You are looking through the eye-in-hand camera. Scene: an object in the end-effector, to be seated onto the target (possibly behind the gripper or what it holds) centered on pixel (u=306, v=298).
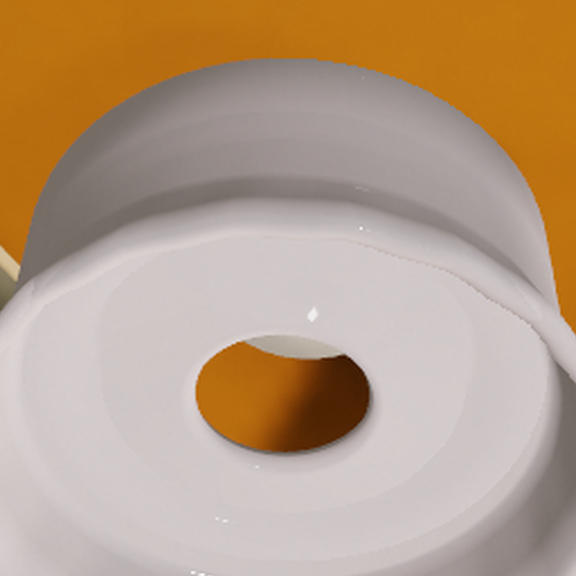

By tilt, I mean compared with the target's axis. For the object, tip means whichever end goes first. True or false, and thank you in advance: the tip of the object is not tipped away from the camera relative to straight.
False
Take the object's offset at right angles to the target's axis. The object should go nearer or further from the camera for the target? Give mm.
Further, 3.4 mm.
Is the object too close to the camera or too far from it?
Too close
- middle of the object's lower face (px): (285, 277)
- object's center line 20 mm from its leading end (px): (280, 456)
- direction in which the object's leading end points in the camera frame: [0.05, -0.59, 0.80]
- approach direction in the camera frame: [0.05, -0.64, 0.77]
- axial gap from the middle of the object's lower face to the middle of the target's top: 1.3 mm
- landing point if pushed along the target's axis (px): (286, 266)
